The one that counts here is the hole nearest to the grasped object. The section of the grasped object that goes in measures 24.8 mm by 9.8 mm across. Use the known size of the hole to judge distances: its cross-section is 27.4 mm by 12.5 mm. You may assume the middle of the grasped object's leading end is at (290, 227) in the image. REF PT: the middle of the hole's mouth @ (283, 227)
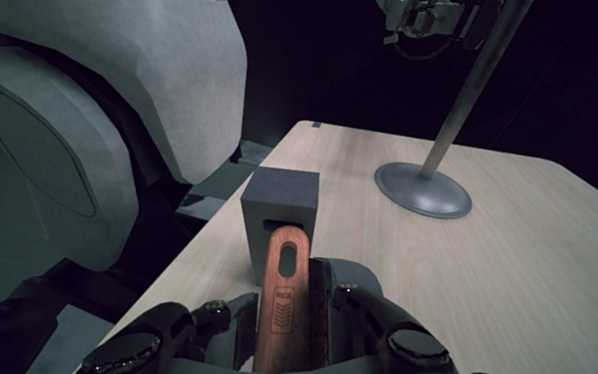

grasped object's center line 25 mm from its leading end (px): (287, 268)
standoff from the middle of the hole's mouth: 1.9 mm
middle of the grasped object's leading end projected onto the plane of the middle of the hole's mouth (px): (290, 225)
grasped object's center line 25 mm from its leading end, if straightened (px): (283, 262)
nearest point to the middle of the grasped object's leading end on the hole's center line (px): (282, 229)
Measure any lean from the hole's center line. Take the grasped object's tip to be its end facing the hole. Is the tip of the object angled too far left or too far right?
Too far left
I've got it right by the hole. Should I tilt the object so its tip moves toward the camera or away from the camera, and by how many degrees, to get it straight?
Tip away from the camera, 17°
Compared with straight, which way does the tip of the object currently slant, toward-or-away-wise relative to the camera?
Toward the camera
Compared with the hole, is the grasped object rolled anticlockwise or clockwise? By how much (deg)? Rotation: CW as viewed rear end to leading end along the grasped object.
2 deg clockwise
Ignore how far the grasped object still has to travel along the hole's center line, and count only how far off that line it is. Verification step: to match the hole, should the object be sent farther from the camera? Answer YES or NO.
YES
